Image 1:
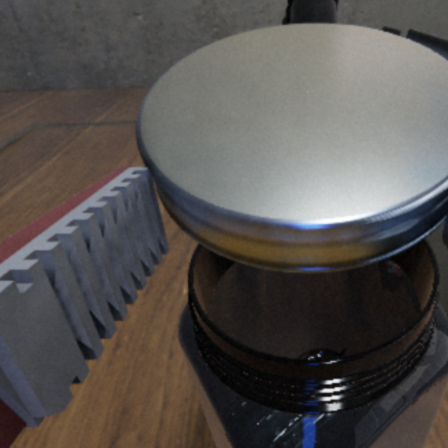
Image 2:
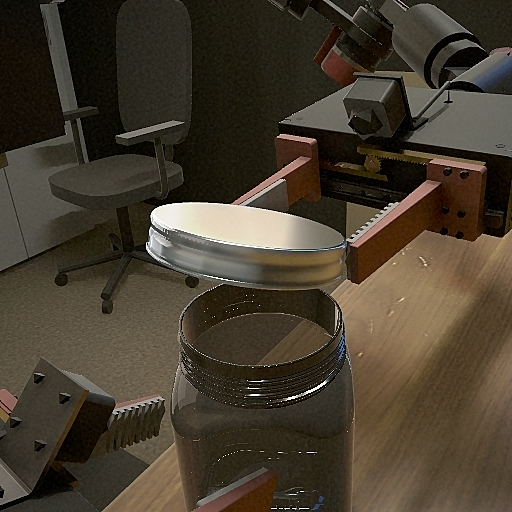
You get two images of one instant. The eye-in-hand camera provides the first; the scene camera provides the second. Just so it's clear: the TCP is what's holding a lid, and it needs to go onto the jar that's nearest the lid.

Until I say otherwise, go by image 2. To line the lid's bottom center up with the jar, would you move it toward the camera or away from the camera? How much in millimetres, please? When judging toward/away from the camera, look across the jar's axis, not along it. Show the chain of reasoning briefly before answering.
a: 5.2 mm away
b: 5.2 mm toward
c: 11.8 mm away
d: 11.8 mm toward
Image 2: bottom at [244, 258], jar at [260, 315]
Image 1: bottom at [313, 143], jar at [313, 252]
Let g be the gap along the axis, d the offset away from image 2's camera, and s the offset to the right in image 2
s ≈ -5.3 mm
In image 2 it looks 25.1 mm out along the axis: 0.84 g + 0.54 d + 0.01 s = 25.1
In image 1 it looks 30.2 mm out along the axis: 0.76 g - 0.48 d - 0.45 s = 30.2
Solving: g = 33.3 mm, d = -5.2 mm
So: a
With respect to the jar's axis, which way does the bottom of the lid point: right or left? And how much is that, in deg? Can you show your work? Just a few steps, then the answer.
Bottom at [244, 258]
10 mm back along its center line: [247, 235]
If it were straight, that would be at [242, 236]
The difference has a component of 4.9 px right
At about 2.36 px/mm, that's 4.9 / 2.36 = 2.1 mm
Its top leans asin(2.1 / 10) = 12° that way, so its bottom points left
So: Left, 12 degrees
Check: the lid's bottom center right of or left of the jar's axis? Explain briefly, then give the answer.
Bottom at [244, 258], jar at [260, 315]
Gap along the axis ≈ 33.5 mm
Pushed straight on, it lands at [249, 323]
Its miss has a component of 11.5 px left
Scale that way ≈ 2.17 px/mm
Offset = 11.5 / 2.17 = 5.3 mm
So: Left
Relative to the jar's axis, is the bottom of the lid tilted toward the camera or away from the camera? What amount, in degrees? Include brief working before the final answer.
Bottom at [244, 258]
10 mm back along its center line: [247, 235]
If it were straight, that would be at [242, 236]
The difference has a component of 1.9 px away from the camera
At about 0.98 px/mm, that's 1.9 / 0.98 = 1.9 mm
Its top leans asin(1.9 / 10) = 11° that way, so its bottom points toward the camera
So: Toward, 11 degrees
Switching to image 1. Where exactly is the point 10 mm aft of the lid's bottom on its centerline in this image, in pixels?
[312, 112]
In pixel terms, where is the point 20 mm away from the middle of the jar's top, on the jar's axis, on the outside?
[313, 198]
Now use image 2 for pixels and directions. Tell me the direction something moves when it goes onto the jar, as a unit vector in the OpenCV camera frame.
[0.06, 0.89, 0.45]
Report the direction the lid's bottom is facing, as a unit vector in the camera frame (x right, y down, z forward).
[-0.15, 0.96, 0.25]
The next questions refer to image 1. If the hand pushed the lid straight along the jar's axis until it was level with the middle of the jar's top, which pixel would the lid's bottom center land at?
[313, 237]
